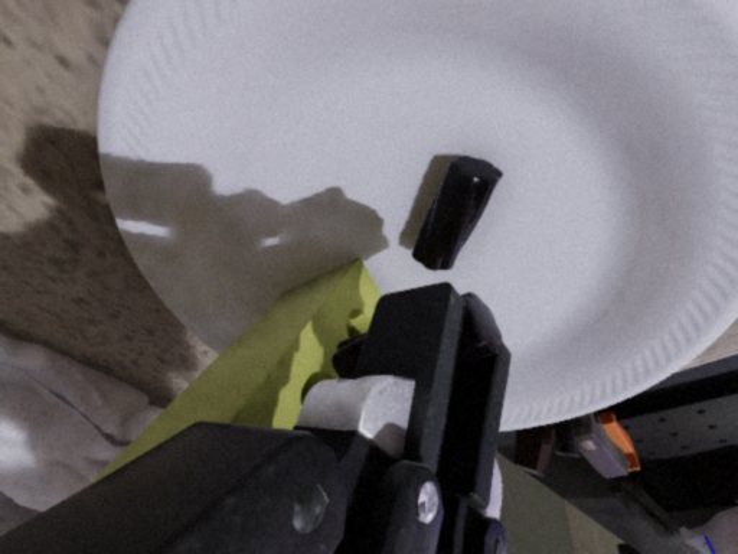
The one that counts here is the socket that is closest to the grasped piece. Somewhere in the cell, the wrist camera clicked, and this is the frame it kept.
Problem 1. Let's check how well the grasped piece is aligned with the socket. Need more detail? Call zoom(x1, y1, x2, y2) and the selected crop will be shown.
zoom(280, 220, 550, 490)
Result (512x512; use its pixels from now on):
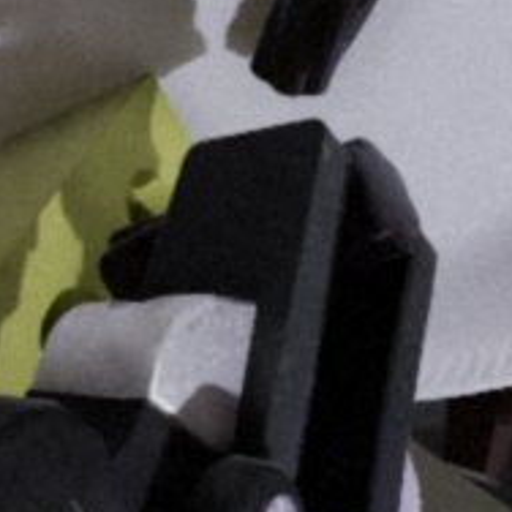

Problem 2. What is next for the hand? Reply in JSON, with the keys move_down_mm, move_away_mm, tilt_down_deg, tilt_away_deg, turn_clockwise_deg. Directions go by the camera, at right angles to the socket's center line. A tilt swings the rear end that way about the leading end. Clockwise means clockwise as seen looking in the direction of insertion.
{"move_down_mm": 7.3, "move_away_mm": -2.7, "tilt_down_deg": 3, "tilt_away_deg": 1, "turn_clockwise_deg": 0}
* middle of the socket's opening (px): (83, 344)
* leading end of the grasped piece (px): (132, 280)
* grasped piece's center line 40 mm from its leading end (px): (376, 190)
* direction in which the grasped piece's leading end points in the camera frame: [-0.79, 0.40, 0.48]
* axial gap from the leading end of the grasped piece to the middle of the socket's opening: 9.7 mm
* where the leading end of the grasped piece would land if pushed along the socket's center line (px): (84, 293)
